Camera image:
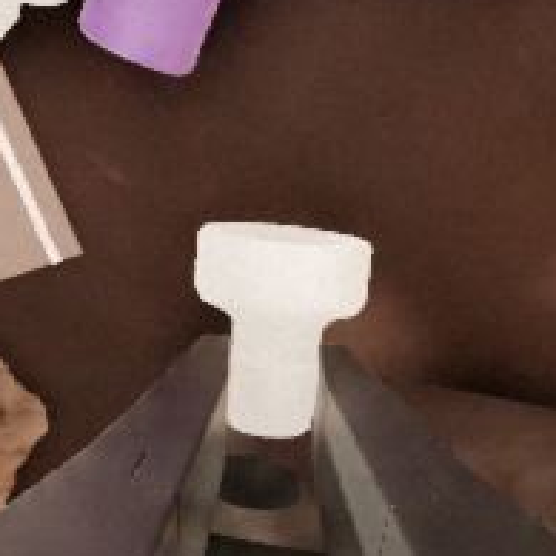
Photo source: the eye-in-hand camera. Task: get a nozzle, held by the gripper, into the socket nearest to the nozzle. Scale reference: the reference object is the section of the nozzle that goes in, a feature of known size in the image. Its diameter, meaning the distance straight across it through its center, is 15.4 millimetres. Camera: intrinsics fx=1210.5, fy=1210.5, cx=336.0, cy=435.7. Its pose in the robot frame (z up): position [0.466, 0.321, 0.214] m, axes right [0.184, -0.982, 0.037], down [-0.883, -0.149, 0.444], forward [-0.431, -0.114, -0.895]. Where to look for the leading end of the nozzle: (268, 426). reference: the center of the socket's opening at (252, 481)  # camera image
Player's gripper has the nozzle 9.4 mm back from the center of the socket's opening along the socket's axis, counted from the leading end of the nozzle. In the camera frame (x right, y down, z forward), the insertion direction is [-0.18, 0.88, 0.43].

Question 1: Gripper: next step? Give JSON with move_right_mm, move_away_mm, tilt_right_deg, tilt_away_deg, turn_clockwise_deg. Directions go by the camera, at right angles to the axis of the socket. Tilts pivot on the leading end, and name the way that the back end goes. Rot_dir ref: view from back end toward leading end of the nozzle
{"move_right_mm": -0.9, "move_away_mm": -0.1, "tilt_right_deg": 5, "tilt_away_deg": -10, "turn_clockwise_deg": 0}
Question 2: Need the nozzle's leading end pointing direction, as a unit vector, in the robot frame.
[-0.98, -0.07, 0.18]
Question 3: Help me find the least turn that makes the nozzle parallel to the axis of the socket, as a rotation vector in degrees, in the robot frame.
[0, -10, -4]
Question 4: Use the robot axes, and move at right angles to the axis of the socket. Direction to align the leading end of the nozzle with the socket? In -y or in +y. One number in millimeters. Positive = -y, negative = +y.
-0.9
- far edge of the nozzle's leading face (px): (270, 416)
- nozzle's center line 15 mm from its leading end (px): (277, 327)
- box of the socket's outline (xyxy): [197, 455, 306, 510]
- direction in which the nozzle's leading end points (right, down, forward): [-0.10, 0.96, 0.27]
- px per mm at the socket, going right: 6.6
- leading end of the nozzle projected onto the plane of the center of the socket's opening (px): (258, 482)
